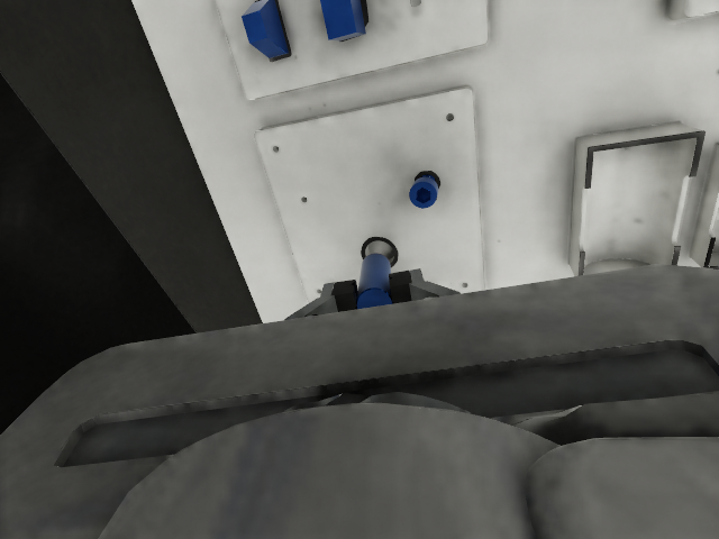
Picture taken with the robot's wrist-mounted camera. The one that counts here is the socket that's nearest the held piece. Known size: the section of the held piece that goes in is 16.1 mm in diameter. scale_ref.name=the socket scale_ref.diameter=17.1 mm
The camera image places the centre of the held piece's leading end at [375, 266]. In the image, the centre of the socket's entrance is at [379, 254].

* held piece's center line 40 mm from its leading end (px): [374, 295]
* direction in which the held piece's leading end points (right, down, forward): [0.06, -0.33, 0.94]
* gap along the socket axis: 10.6 mm
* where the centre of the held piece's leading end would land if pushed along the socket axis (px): [379, 257]

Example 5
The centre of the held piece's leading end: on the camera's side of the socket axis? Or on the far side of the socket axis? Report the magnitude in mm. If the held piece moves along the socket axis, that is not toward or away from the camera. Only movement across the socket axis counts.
far side, 2.1 mm

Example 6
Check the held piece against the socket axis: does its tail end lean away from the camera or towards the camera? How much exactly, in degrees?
towards, 15°

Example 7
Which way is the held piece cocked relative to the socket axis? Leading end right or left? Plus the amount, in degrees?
left, 7°

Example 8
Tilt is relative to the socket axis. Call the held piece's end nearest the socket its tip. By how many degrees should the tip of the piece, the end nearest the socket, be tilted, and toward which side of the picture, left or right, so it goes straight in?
7° to the right
